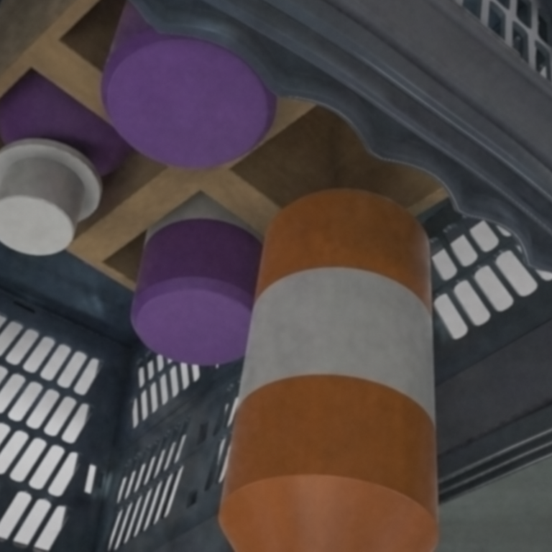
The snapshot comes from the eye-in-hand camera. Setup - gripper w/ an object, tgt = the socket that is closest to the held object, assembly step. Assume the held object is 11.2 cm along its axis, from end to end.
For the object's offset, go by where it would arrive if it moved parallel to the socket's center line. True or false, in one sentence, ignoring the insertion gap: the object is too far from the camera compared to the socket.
False, it is not too far from the camera.
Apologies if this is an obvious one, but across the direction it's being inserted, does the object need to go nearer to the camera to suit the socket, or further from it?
further
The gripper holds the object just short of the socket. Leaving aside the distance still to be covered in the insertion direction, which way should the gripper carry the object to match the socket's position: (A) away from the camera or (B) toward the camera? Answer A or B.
A
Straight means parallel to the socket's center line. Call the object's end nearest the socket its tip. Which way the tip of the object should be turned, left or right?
It should be turned to the left.
